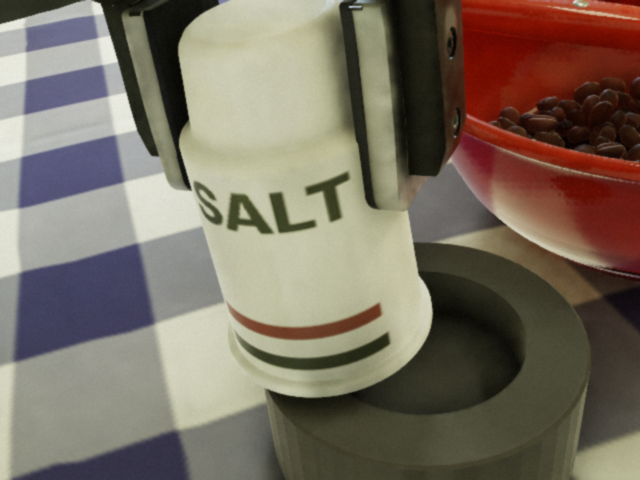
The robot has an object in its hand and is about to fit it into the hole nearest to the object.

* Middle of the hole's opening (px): (420, 335)
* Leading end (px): (330, 323)
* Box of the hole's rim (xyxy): [316, 271, 527, 414]
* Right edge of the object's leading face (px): (432, 311)
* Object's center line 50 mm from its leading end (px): (283, 123)
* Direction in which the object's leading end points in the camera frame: [0.18, 0.80, 0.57]
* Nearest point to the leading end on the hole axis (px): (420, 322)
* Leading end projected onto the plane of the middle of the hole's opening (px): (331, 335)
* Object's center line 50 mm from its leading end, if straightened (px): (309, 119)
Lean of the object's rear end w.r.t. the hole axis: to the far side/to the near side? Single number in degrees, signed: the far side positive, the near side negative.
-1
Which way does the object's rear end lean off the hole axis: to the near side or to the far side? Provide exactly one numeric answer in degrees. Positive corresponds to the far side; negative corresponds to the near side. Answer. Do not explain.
-1
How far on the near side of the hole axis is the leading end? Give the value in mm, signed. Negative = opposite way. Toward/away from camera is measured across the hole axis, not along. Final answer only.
-1
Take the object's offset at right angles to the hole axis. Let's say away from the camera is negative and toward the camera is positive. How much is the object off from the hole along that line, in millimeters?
-1 mm
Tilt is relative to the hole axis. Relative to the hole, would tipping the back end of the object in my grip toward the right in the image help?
Yes
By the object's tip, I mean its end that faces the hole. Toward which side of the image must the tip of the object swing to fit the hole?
Left
